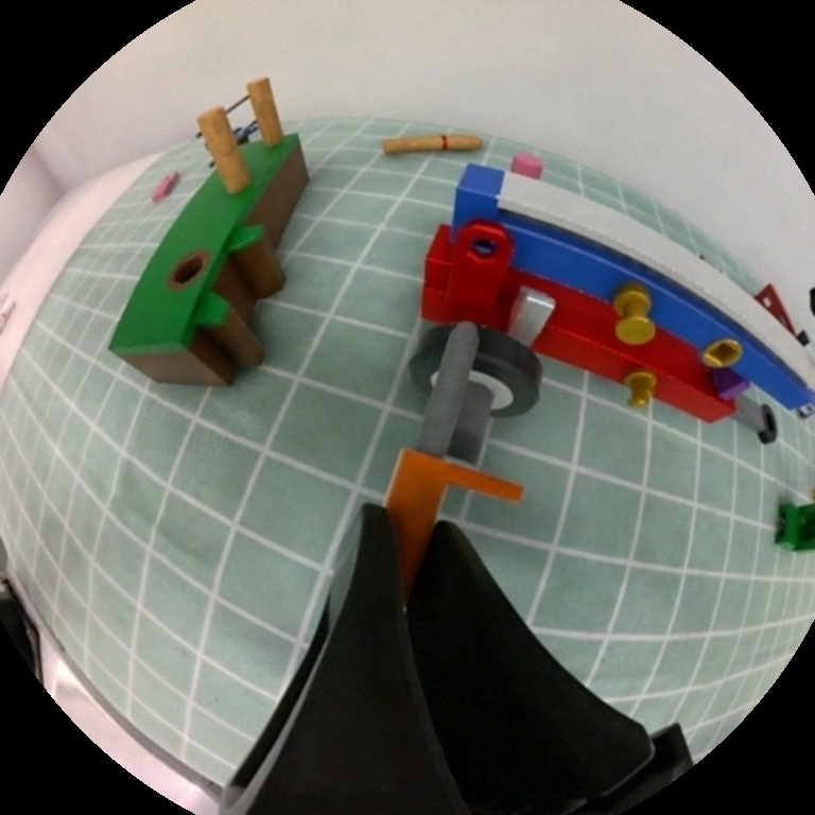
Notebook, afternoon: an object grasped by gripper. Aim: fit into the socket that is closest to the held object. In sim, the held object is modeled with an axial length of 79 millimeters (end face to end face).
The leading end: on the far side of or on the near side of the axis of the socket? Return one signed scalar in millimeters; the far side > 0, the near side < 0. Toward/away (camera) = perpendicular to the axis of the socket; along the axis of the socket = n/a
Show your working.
Leading end at (468, 325), socket at (482, 251)
Gap along the axis ≈ 29.2 mm
Pushed straight in, it lands at (485, 257)
Its miss has a component of 5.8 px to the far side
Scale that way ≈ 2.21 px/mm
Offset = 5.8 / 2.21 = 2.6 mm
=> 2.6

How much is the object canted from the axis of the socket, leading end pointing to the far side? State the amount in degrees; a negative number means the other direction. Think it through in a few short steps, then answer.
If it were straight, the object would be seen about 54° from end-on
It's seen about 63° from end-on
Its tail end leans 63 - 54 = 9° to the far side, so its leading end points to the near side
=> -9

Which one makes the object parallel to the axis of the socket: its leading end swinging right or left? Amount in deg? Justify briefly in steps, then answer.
Leading end at (468, 325)
50 mm back along its center line: (412, 503)
If it were straight, that would be at (414, 506)
The difference has a component of 2.7 px left
At about 4.19 px/mm, that's 2.7 / 4.19 = 0.6 mm
Its tail end leans asin(0.6 / 50) = 1° that way, so its leading end points right
=> Left, 1°

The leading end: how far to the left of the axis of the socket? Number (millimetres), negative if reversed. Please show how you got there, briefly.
Leading end at (468, 325), socket at (482, 251)
Gap along the axis ≈ 29.2 mm
Pushed straight in, it lands at (485, 257)
Its miss has a component of 4.7 px right
Scale that way ≈ 3.07 px/mm
Offset = 4.7 / 3.07 = 1.5 mm
=> -1.5
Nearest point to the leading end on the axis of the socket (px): (464, 318)
